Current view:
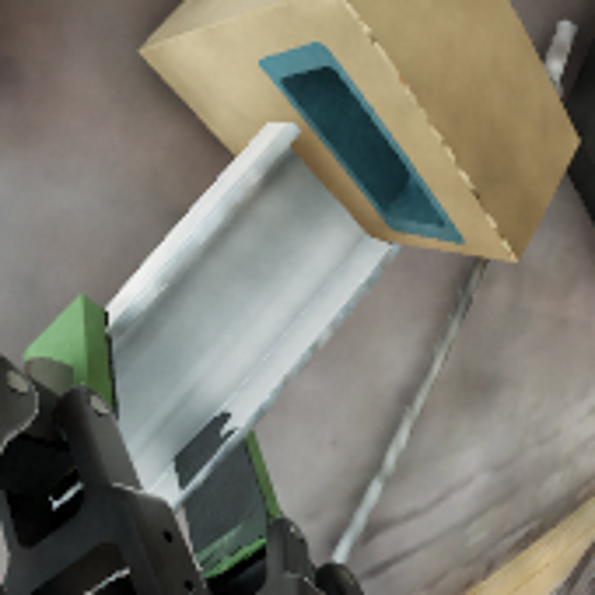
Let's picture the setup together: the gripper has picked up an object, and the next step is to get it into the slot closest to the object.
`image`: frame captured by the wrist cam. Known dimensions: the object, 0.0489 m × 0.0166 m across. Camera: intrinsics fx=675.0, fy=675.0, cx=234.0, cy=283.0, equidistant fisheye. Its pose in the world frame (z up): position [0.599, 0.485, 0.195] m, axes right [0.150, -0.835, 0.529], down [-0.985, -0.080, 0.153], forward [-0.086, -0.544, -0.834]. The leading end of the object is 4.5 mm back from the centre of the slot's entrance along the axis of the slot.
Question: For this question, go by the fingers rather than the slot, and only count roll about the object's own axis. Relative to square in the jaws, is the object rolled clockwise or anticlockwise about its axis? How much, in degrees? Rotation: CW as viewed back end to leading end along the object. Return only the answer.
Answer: anticlockwise, 3 degrees
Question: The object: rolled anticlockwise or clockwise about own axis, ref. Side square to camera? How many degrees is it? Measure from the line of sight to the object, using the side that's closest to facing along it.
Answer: clockwise, 28 degrees
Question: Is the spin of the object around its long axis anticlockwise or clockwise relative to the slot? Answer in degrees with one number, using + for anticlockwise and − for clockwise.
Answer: 3
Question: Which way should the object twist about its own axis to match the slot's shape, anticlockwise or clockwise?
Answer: clockwise
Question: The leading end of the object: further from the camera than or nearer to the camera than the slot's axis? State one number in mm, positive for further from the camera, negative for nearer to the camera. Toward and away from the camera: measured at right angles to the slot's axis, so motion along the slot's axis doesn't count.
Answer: 17
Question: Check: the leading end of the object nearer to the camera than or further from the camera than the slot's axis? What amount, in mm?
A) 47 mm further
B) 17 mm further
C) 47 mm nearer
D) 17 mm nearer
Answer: B
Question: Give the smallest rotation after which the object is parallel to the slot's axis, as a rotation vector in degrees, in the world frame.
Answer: [5, 8, -1]
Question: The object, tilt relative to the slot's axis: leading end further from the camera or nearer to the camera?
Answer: nearer
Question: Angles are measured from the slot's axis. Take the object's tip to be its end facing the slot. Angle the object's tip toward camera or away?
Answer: away
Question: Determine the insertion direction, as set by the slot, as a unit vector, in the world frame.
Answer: [0.84, -0.54, 0.00]
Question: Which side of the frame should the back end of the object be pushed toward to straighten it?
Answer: Right
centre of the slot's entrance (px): (365, 152)
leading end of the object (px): (336, 186)
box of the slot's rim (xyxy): [274, 66, 448, 226]
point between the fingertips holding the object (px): (141, 383)
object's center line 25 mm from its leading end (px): (274, 257)
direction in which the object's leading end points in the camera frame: [0.65, -0.76, 0.07]
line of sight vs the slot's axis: 62 degrees
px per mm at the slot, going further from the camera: 1.9
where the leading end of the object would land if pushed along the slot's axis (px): (344, 174)
